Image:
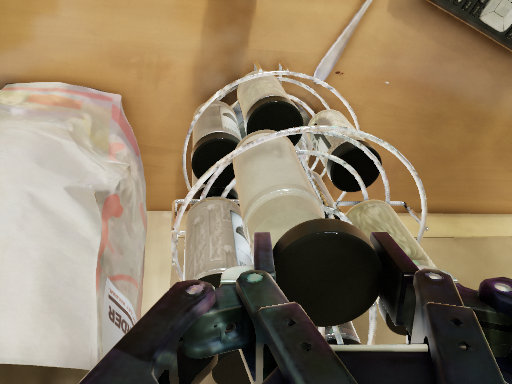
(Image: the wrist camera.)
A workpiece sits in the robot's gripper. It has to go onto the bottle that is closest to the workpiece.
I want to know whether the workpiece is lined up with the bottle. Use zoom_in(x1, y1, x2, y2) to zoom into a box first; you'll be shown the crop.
zoom_in(200, 120, 410, 330)
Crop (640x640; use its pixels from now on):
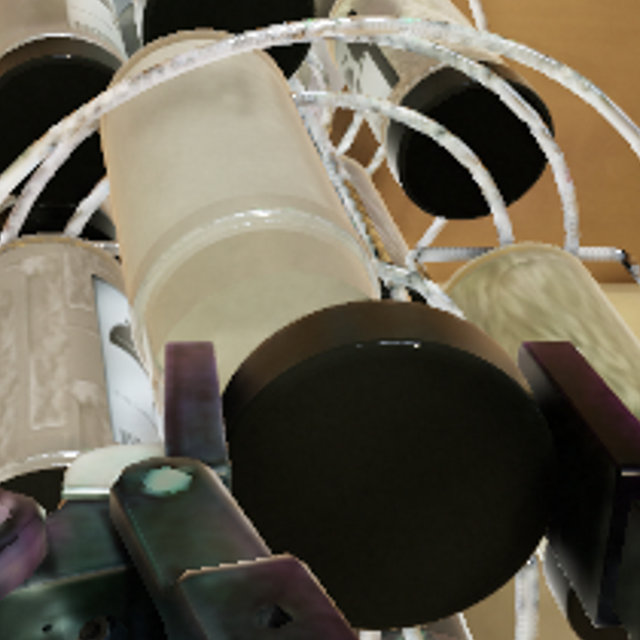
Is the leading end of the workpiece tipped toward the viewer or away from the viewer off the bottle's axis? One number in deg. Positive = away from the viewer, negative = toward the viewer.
+13
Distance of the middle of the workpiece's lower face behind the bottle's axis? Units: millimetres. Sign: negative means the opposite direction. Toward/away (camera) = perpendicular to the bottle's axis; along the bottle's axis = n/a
-3.5
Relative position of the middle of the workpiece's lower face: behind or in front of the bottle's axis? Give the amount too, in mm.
3.5 mm in front
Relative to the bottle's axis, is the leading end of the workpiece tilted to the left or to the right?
Right
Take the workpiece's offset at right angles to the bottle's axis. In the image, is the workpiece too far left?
No
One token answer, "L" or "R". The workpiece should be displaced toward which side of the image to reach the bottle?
L
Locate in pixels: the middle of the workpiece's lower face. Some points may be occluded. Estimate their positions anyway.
(372, 444)
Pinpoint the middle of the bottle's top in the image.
(259, 320)
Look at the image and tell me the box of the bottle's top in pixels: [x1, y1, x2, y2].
[136, 214, 381, 414]
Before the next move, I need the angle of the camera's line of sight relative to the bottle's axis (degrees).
39
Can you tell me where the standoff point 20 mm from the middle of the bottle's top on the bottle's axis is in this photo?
(284, 399)
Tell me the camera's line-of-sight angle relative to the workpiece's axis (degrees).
34
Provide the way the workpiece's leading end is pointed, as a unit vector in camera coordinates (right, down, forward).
[0.01, -0.37, 0.93]
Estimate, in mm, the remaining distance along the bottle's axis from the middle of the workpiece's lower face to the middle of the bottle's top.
38.0 mm
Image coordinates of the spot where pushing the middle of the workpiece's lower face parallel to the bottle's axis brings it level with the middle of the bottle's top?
(309, 286)
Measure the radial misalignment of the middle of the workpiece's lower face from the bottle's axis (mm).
10.5
